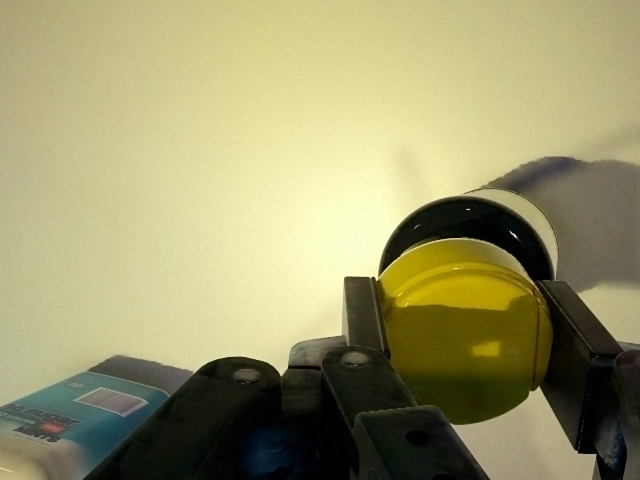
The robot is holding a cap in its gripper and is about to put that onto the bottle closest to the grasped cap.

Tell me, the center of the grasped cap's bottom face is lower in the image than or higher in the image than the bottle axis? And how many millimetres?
Lower, 1 mm

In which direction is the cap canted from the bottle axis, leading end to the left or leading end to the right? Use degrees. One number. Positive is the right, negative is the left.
-19

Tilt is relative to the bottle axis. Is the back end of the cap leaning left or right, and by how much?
Right, 19°

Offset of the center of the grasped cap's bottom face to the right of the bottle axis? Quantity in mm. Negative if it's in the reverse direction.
+2

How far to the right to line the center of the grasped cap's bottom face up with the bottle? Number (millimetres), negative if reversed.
-2

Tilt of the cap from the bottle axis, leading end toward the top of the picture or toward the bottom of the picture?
Up

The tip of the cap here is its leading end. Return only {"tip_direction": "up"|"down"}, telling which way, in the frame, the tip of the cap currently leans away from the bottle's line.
{"tip_direction": "up"}
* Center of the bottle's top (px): (447, 300)
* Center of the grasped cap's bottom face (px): (450, 313)
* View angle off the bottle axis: 14°
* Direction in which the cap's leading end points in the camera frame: [-0.02, -0.45, 0.89]

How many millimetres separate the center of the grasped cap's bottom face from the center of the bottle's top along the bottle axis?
Can't tell exactly from nearly end-on: probably 0 to 16 mm. A look from the side would settle it.
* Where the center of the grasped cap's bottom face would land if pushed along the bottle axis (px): (456, 306)
